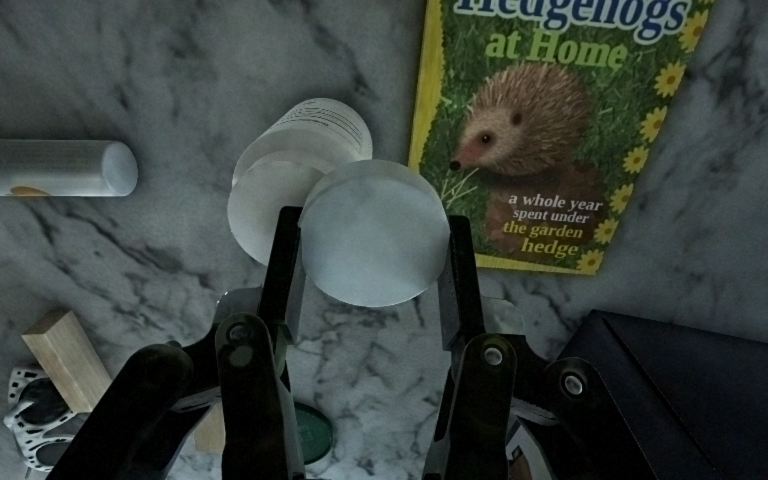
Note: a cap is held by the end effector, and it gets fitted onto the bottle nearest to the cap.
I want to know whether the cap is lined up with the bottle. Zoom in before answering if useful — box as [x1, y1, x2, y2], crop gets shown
[210, 0, 680, 470]
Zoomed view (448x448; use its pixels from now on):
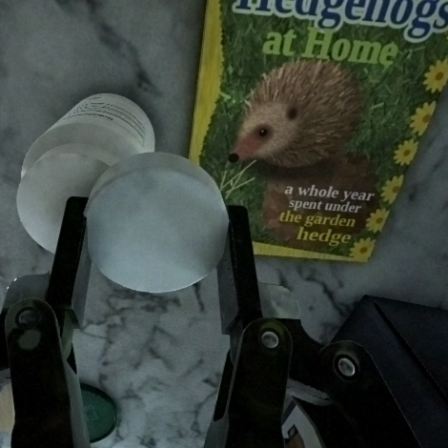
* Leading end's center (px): [156, 217]
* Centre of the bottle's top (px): [76, 211]
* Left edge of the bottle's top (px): [16, 196]
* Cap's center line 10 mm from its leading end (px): [155, 232]
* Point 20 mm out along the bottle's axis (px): [62, 240]
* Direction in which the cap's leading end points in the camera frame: [-0.01, -0.52, 0.85]
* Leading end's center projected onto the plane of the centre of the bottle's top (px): [156, 215]
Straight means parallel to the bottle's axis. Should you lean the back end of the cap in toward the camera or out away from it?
toward
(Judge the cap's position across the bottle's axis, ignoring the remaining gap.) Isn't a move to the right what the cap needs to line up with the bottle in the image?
No
